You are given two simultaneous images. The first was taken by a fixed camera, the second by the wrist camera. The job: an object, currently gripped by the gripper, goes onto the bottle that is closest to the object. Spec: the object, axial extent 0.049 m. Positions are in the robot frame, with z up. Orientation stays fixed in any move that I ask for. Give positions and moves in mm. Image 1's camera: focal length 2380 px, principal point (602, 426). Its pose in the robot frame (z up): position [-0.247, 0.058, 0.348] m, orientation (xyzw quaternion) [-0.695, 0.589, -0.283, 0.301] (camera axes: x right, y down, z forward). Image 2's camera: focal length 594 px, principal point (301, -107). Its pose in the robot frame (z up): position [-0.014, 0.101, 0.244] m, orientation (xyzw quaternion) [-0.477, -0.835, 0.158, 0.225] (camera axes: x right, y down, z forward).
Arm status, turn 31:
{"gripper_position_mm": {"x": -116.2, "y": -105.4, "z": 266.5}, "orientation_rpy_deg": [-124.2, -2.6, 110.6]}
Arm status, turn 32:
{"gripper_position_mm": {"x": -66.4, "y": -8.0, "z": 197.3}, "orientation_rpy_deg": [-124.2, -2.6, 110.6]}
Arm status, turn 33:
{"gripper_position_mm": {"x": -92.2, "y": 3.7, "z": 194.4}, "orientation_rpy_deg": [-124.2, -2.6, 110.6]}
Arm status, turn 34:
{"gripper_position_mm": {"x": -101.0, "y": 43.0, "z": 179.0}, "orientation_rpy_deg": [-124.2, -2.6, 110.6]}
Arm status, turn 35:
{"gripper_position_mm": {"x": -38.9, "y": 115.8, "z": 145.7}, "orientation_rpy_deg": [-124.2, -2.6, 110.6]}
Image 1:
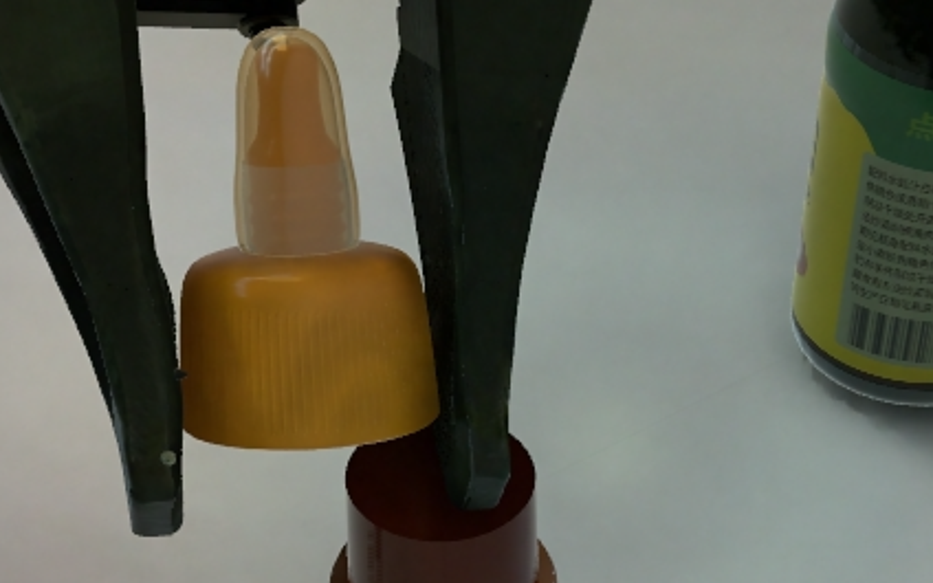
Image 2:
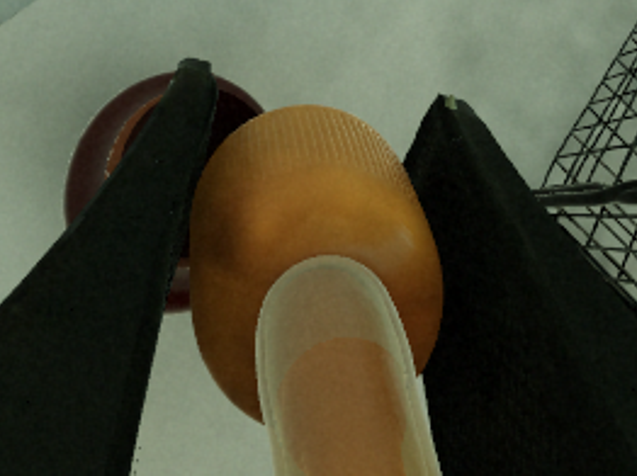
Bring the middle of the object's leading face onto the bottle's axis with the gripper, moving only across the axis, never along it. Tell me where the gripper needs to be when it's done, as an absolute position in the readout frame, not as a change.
{"x": -38.0, "y": 99.2, "z": 145.7}
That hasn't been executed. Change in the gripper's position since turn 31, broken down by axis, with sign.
{"x": 77.3, "y": 221.2, "z": -120.8}
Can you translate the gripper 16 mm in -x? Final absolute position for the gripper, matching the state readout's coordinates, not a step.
{"x": -54.9, "y": 115.8, "z": 145.7}
